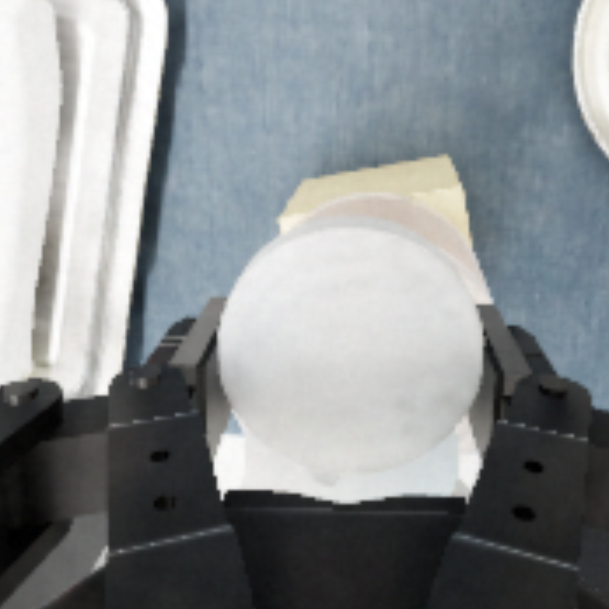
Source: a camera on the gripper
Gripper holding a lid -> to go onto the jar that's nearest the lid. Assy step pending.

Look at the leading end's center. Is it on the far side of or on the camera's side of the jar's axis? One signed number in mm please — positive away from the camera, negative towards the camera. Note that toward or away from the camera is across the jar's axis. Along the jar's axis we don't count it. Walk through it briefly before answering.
Leading end at x=351, y=335, jar at x=350, y=456
Gap along the axis ≈ 2.3 mm
Pushed straight on, it lands at x=351, y=330
Its miss has a component of 124.6 px towards the camera
Scale that way ≈ 4.16 px/mm
Offset = 124.6 / 4.16 = 30.0 mm
Answer: -30.0
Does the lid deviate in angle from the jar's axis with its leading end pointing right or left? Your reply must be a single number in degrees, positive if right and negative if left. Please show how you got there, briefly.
Leading end at x=351, y=335
10 mm back along its center line: x=350, y=357
If it were straight, that would be at x=347, y=358
The difference has a component of 2.7 px right
At about 5.18 px/mm, that's 2.7 / 5.18 = 0.5 mm
Its tail end leans asin(0.5 / 10) = 3° that way, so its leading end points left
Answer: -3
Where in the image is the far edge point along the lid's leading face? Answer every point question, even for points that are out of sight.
x=338, y=446
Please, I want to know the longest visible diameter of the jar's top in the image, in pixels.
219 px
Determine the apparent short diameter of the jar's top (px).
191 px
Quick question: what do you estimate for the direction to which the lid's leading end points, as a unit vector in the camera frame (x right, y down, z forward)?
[0.01, -0.22, 0.97]
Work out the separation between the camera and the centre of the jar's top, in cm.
15.9 cm
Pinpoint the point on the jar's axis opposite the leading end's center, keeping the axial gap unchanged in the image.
x=349, y=462
